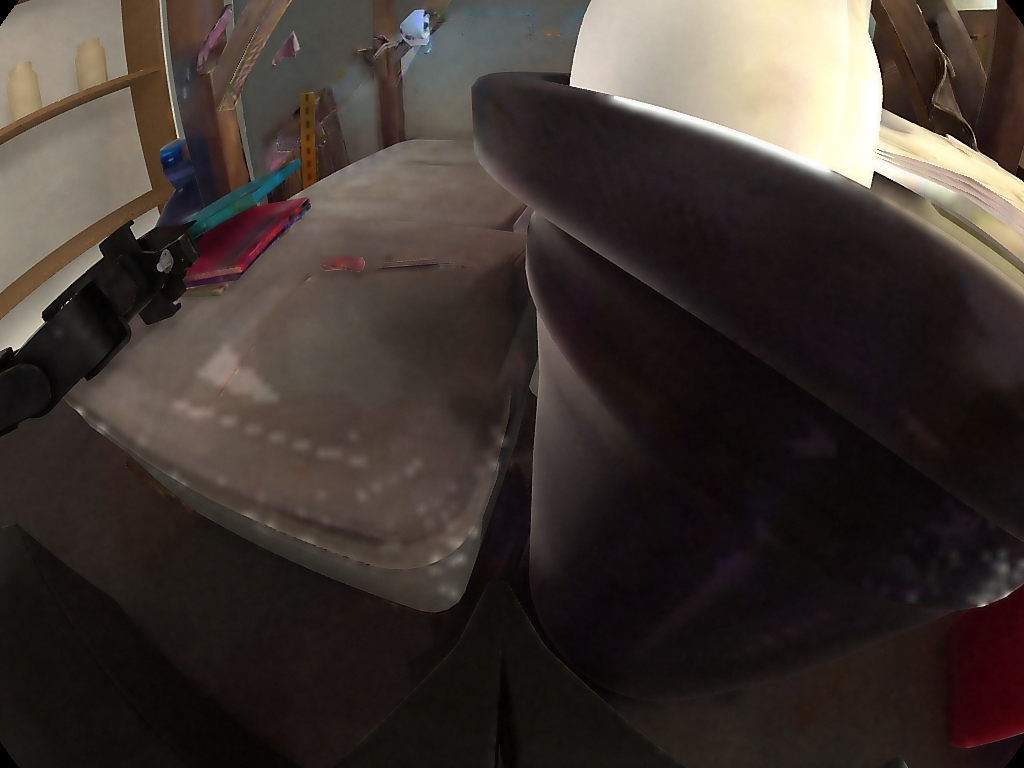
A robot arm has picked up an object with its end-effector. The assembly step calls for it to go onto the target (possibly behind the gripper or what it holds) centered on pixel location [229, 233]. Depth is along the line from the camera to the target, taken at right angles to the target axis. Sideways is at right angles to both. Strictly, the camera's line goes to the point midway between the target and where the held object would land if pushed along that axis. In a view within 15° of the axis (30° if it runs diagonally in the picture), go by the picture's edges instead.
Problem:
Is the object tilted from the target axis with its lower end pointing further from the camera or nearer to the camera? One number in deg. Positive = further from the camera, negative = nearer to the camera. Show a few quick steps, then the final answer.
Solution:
If it were straight, the object would be seen about 76° from end-on
It's seen about 85° from end-on
Its upper end leans 85 - 76 = 9° further from the camera, so its lower end points nearer to the camera
=> -9
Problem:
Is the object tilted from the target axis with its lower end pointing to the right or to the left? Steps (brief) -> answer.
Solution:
Lower end at (226, 211)
10 mm back along its center line: (222, 204)
If it were straight, that would be at (224, 203)
The difference has a component of 1.6 px to the left
At about 0.79 px/mm, that's 1.6 / 0.79 = 2.0 mm
Its upper end leans asin(2.0 / 10) = 12° that way, so its lower end points to the right
=> right
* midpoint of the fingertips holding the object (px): (196, 228)
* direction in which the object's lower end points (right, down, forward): [0.22, 0.72, 0.66]
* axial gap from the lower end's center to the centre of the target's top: 33.0 mm
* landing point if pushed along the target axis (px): (232, 234)
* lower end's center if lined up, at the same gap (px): (222, 210)
